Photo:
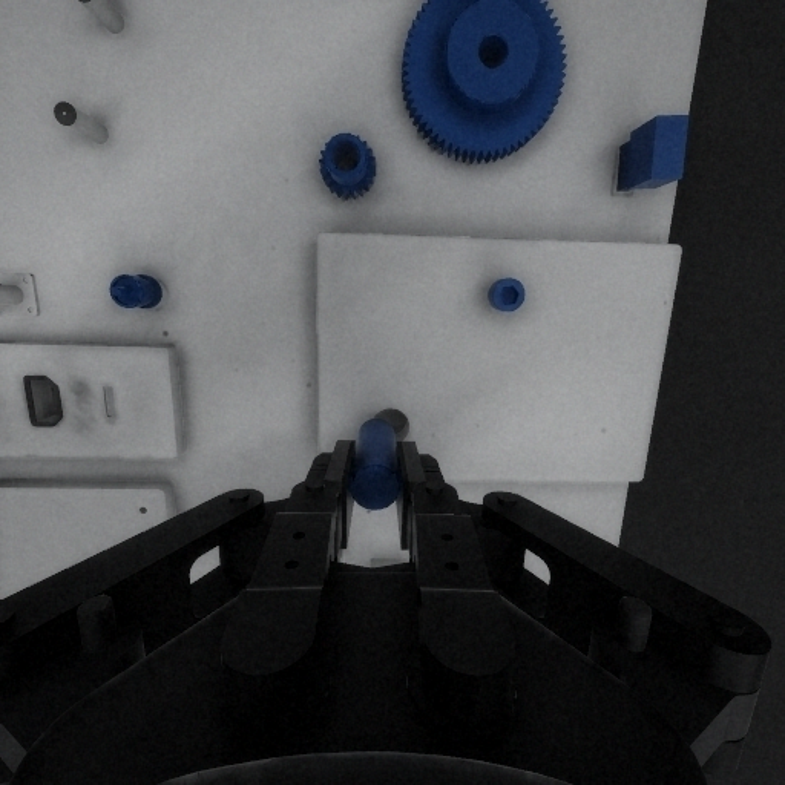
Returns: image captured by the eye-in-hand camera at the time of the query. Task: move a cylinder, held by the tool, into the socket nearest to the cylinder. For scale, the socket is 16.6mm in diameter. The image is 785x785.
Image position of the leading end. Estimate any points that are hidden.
(376, 435)
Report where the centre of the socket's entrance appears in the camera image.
(390, 427)
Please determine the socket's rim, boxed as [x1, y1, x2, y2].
[371, 408, 409, 444]
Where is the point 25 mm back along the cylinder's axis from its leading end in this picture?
(376, 457)
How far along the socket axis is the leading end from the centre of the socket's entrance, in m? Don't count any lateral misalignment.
0.003 m
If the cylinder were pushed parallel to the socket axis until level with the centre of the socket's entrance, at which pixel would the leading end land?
(376, 433)
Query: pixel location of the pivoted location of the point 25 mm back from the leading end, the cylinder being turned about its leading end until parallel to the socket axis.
(376, 456)
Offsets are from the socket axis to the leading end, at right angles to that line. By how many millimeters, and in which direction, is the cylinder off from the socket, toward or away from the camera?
3 mm away from the camera
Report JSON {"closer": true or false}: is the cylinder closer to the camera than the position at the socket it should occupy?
{"closer": false}
